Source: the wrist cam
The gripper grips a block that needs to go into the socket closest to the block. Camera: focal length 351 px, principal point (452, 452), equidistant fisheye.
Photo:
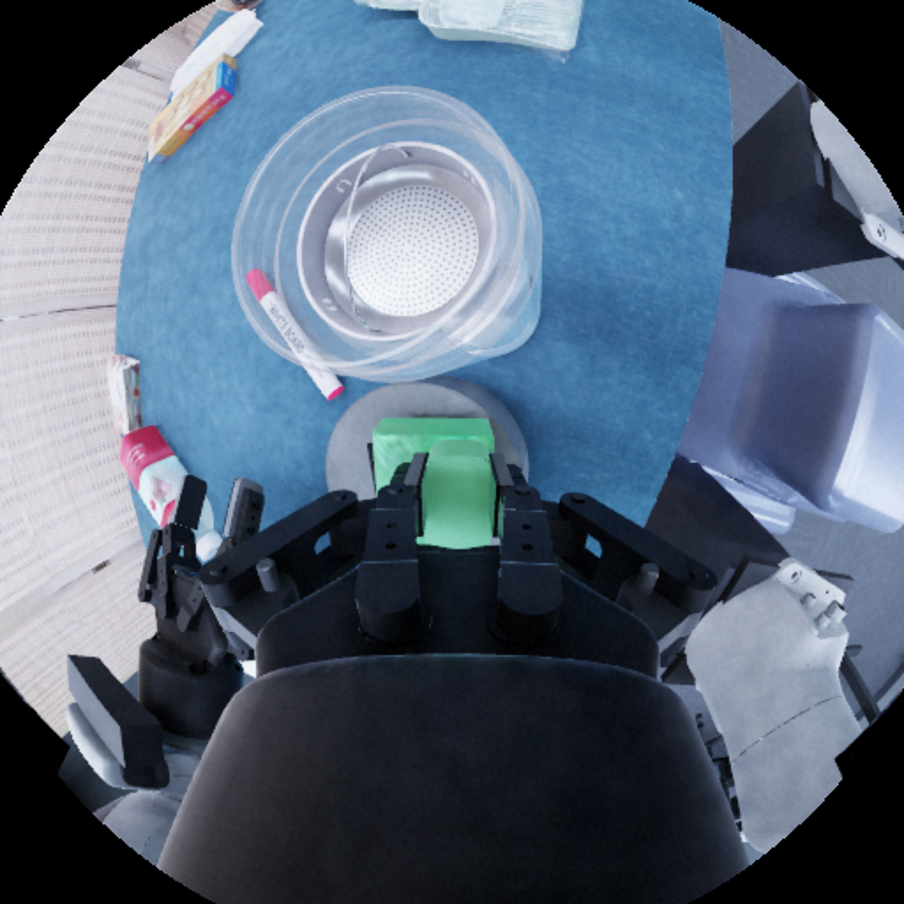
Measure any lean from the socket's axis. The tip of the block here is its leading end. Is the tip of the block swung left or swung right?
It's swung left.

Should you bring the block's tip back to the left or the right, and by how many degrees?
The right, 13°

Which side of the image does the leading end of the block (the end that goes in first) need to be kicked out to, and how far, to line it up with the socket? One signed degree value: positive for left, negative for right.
-13°

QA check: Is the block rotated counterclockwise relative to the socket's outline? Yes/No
No

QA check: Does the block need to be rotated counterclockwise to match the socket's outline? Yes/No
Yes

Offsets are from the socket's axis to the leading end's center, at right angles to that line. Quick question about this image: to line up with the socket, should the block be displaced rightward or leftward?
It should be displaced leftward.

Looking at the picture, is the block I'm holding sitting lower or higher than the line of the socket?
higher
